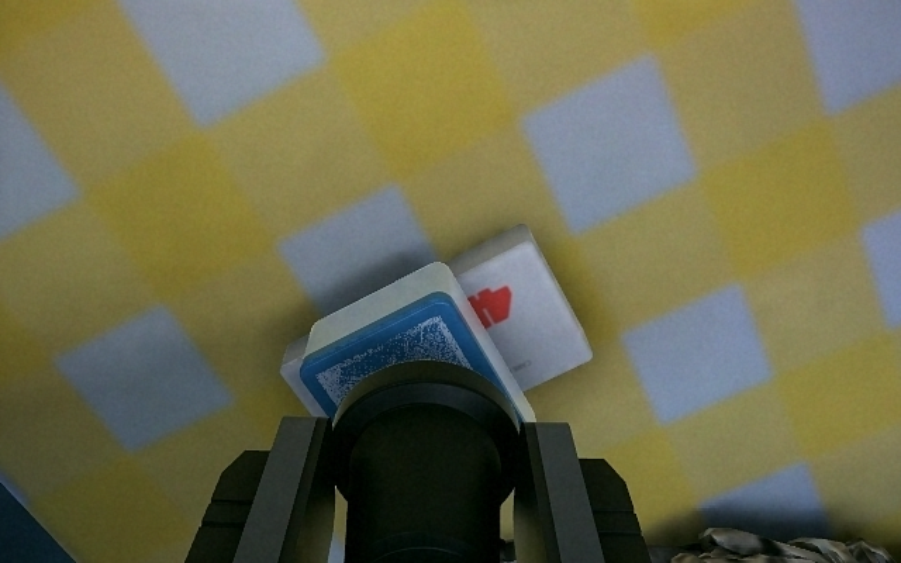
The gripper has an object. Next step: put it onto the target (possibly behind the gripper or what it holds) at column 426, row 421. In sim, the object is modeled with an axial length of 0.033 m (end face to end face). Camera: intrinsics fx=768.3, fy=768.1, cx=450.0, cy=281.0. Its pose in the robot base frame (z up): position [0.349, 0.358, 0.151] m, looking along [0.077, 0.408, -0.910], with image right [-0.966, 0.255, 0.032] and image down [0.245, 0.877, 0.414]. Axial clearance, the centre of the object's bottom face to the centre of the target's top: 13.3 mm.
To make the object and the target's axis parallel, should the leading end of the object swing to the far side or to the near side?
Far side
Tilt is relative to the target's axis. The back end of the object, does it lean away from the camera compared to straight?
Yes
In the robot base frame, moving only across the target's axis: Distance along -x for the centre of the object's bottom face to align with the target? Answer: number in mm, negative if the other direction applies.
-1.5
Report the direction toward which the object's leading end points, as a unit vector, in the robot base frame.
[-0.03, -0.03, -1.00]
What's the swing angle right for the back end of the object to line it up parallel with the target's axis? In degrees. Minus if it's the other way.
+1
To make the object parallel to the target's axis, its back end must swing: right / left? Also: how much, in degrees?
1 degree right
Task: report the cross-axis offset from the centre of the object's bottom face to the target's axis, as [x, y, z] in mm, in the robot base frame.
[1.5, 6.3, 0.0]
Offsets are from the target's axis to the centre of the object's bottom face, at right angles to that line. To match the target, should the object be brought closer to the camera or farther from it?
Farther
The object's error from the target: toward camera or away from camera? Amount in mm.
Toward camera, 6.5 mm.
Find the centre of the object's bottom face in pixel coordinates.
(425, 435)
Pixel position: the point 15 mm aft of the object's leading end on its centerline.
(423, 498)
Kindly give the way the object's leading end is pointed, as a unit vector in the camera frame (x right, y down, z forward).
[-0.01, -0.45, 0.89]
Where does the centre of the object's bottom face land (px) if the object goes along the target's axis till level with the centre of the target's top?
(425, 392)
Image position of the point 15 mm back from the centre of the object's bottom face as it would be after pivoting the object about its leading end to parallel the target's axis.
(426, 495)
